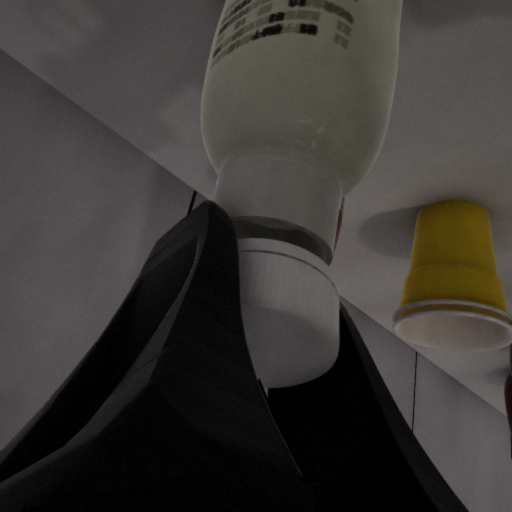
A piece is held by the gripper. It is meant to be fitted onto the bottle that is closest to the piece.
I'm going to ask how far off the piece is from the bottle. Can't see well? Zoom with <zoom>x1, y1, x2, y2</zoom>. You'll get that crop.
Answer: <zoom>150, 170, 380, 400</zoom>
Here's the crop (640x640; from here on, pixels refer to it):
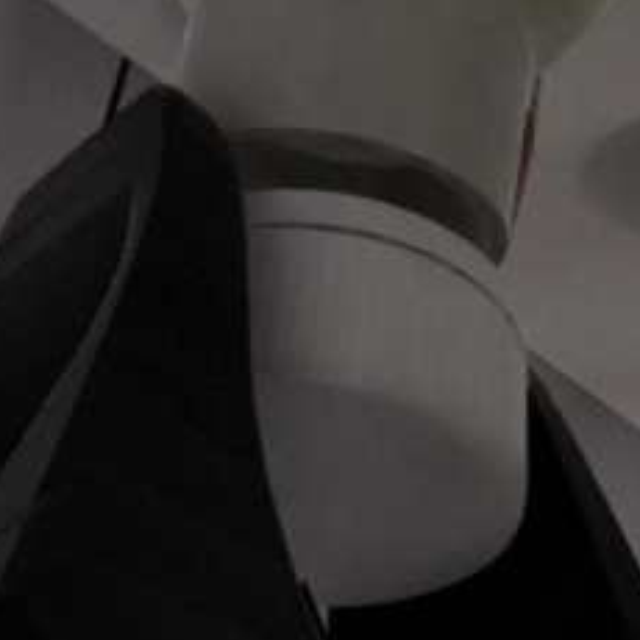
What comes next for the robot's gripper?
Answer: Tilt the piece's rear end 4 degrees left and 16 degrees to the far side, pivoting on its leading end. Move the piece 0.2 cm to the near side. Then push it straight on.
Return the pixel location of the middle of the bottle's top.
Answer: [327, 223]
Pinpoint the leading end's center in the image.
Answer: [308, 337]
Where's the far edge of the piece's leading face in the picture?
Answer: [290, 451]
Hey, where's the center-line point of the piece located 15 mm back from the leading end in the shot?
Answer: [294, 480]
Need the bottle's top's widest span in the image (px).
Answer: 362 px
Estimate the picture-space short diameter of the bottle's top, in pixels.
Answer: 163 px
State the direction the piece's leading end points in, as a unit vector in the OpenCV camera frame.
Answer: [0.08, -0.75, 0.66]
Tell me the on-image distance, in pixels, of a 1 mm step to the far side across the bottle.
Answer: 4.8
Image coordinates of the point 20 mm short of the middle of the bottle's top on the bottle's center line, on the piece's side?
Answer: [288, 427]
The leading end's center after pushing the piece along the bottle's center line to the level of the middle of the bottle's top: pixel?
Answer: [328, 234]
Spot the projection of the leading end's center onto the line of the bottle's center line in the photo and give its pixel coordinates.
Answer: [307, 327]
